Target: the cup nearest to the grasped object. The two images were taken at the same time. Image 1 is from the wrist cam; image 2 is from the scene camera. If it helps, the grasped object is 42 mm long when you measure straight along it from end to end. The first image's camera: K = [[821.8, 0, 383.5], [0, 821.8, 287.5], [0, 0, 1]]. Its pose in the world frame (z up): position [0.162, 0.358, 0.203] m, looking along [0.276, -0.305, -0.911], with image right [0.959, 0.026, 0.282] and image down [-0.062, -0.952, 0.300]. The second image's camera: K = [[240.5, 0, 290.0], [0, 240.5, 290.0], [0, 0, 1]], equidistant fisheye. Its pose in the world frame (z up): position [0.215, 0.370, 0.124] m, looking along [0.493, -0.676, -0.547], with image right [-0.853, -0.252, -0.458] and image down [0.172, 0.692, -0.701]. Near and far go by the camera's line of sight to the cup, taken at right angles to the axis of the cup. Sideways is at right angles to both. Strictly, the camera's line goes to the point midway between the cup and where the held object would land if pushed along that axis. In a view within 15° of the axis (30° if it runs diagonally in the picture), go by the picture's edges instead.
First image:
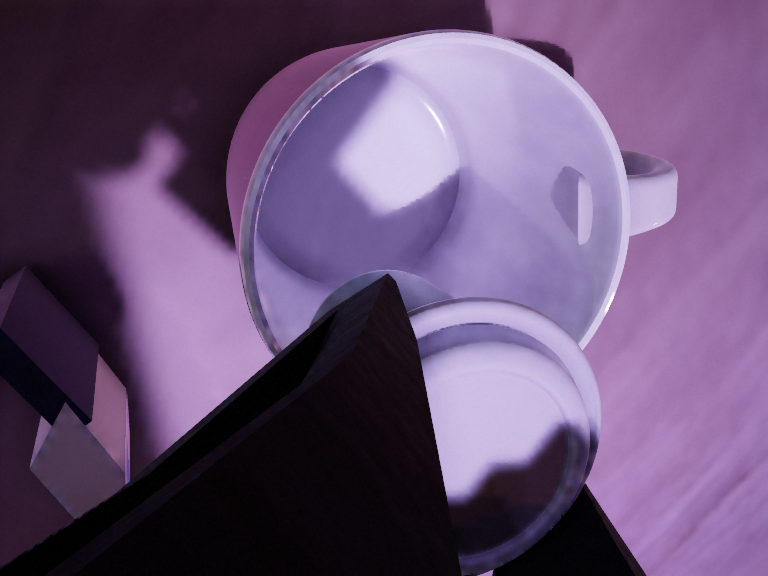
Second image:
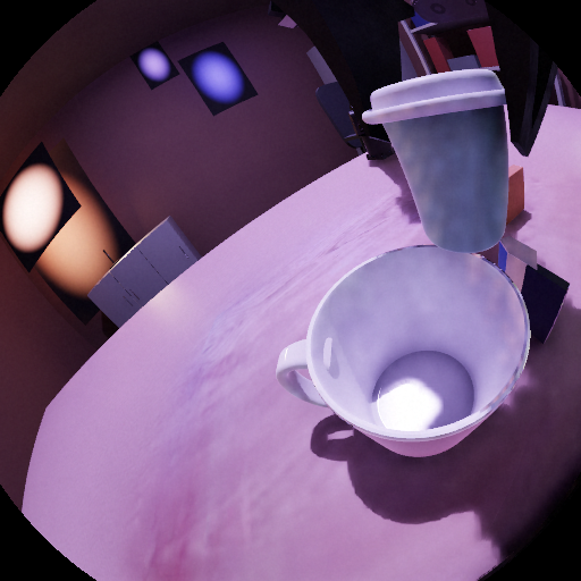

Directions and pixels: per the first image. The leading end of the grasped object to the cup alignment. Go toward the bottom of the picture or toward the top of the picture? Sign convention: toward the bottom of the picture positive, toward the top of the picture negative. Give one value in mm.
-8.0
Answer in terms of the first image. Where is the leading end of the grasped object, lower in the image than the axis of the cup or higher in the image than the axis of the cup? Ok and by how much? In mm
lower, 8.0 mm
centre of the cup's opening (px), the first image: (450, 247)
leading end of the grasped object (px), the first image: (378, 339)
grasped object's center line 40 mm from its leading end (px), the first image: (470, 462)
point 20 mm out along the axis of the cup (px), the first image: (492, 278)
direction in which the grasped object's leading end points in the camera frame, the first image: [-0.28, -0.30, 0.91]
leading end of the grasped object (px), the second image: (464, 229)
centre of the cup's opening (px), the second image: (413, 314)
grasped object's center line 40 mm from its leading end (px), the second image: (432, 84)
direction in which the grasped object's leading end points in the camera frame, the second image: [0.45, 0.70, 0.55]
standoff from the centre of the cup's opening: 22.2 mm
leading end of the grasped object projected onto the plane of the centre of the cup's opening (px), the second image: (466, 285)
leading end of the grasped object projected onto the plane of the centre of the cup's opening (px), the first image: (345, 297)
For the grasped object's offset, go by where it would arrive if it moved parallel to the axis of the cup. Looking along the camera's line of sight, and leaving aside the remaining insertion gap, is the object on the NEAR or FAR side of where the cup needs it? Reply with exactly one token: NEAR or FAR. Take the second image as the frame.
FAR
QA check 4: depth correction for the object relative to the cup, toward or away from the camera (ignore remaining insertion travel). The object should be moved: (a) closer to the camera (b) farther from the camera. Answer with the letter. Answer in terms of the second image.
a
